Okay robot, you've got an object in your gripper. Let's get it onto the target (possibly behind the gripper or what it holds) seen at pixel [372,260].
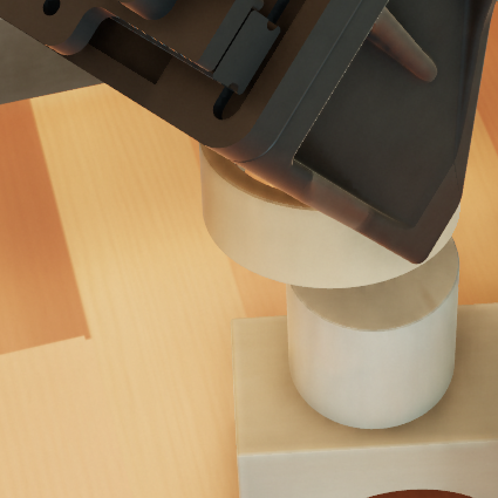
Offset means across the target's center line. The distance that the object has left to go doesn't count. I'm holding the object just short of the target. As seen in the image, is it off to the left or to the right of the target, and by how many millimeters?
To the left, 7 mm

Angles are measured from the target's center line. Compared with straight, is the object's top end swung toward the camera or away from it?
The top end is swung away from the camera.

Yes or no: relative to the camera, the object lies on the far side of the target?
No
